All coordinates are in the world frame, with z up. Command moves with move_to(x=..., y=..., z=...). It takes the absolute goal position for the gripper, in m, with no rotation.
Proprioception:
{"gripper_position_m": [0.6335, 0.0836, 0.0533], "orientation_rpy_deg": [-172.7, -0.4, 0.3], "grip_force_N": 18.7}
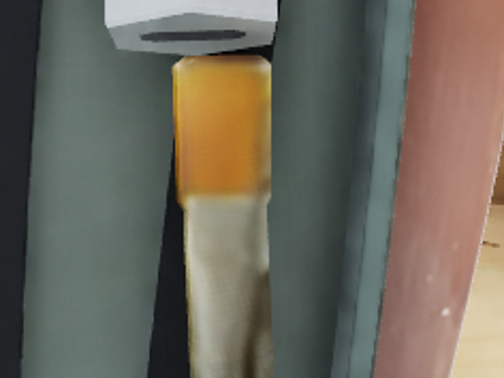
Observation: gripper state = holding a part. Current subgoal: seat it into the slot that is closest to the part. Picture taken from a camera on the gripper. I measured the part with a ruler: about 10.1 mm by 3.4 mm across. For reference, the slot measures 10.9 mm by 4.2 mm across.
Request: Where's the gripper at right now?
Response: [0.6335, 0.0836, 0.0533]
